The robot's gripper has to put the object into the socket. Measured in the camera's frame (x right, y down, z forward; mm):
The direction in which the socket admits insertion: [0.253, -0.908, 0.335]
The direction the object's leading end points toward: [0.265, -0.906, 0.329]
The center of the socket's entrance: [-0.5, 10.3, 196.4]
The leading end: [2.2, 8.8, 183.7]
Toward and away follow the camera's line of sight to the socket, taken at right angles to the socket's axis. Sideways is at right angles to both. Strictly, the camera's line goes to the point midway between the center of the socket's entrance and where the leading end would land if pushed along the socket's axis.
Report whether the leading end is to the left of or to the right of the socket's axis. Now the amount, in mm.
right, 2 mm
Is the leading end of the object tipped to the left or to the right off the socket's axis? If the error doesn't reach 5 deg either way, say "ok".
ok
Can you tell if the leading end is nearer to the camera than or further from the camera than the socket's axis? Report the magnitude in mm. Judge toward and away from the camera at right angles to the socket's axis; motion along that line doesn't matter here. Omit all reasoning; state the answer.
nearer, 13 mm
